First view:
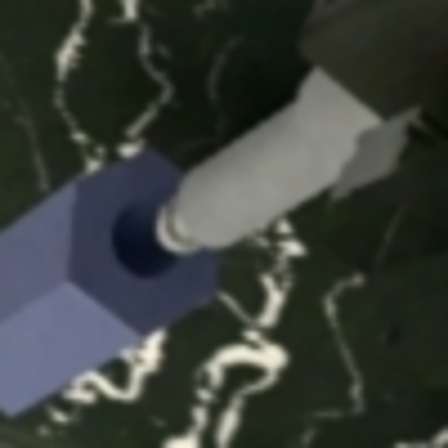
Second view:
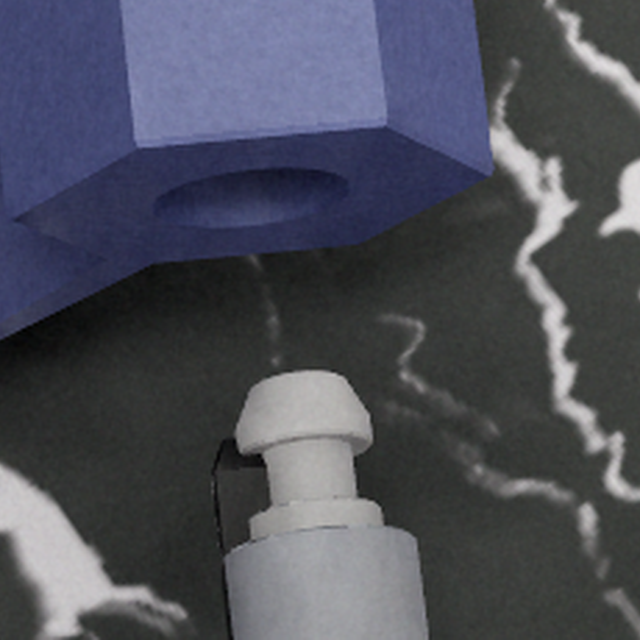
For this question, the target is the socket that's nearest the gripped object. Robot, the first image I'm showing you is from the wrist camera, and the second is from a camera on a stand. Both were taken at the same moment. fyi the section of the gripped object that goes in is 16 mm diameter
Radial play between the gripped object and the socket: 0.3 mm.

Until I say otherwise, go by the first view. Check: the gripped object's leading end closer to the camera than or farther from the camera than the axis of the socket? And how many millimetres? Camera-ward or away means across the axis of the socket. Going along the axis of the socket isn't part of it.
Closer, 6.8 mm

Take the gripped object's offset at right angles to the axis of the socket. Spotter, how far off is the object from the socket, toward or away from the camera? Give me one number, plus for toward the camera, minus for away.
+6.8 mm

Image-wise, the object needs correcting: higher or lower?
Higher

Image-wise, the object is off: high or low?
Low

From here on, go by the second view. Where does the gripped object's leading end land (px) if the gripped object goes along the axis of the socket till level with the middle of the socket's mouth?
(273, 173)

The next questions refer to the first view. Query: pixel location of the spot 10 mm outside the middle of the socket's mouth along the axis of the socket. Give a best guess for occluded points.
(173, 221)

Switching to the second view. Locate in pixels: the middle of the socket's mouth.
(251, 198)

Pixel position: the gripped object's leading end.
(297, 383)

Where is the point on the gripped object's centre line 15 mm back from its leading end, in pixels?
(318, 562)

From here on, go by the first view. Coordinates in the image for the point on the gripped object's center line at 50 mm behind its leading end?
(323, 136)

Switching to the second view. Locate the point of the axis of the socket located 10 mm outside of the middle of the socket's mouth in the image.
(264, 313)

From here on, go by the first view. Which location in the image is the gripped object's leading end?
(174, 230)

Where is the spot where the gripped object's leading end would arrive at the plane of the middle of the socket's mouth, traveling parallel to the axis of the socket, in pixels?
(126, 261)

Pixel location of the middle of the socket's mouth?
(147, 238)
